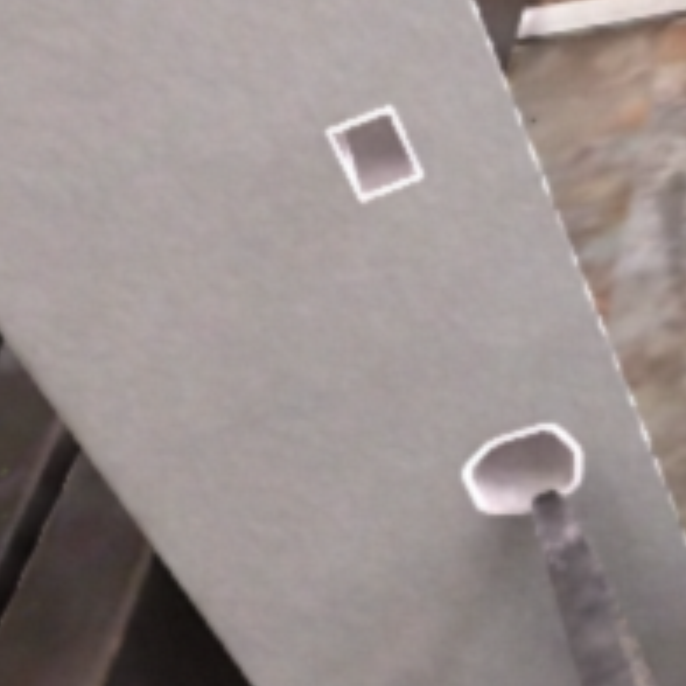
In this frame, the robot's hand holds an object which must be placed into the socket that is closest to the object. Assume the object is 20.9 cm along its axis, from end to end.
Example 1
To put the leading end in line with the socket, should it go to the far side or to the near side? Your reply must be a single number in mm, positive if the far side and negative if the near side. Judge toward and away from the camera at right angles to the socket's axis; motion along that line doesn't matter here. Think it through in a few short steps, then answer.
Leading end at [546, 496], socket at [525, 470]
Gap along the axis ≈ 0.7 mm
Pushed straight in, it lands at [544, 492]
Its miss has a component of 26.0 px to the far side
Scale that way ≈ 9.28 px/mm
Offset = 26.0 / 9.28 = 2.8 mm
Answer: -2.8
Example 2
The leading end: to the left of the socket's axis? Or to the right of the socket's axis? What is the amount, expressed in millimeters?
right, 1.1 mm
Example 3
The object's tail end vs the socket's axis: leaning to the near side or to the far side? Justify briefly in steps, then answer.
If it were straight, the object would be seen about 30° from end-on
It's seen about 27° from end-on
Its tail end leans 30 - 27 = 3° to the near side, so its leading end points to the far side
Answer: near side
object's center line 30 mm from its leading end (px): [602, 647]
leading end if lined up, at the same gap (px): [527, 474]
